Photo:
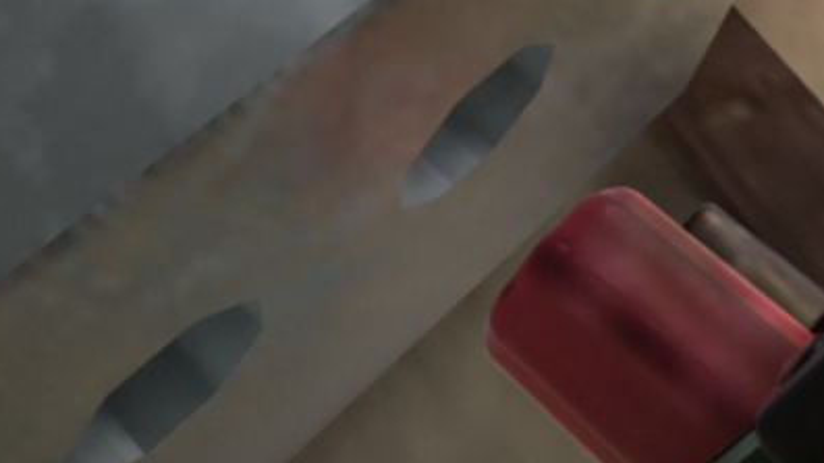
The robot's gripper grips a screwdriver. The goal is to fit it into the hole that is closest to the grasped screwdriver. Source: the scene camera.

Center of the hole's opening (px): [478, 127]
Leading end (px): [543, 258]
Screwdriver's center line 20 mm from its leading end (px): [693, 389]
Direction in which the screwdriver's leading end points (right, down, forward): [-0.70, -0.59, 0.39]
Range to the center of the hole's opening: 12.6 cm
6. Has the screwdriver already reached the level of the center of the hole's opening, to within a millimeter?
No
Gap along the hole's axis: 15.3 mm
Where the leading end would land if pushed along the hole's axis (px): [443, 165]
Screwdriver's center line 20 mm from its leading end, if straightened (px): [688, 395]
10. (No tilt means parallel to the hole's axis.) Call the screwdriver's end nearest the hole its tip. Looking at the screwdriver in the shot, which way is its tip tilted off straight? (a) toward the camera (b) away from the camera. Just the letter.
b
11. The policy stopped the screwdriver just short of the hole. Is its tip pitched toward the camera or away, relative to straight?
Its tip is pitched away from the camera.
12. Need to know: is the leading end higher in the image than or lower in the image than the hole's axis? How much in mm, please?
Lower, 5.8 mm
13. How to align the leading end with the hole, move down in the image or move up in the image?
Up
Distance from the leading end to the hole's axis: 5.8 mm
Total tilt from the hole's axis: 3 degrees
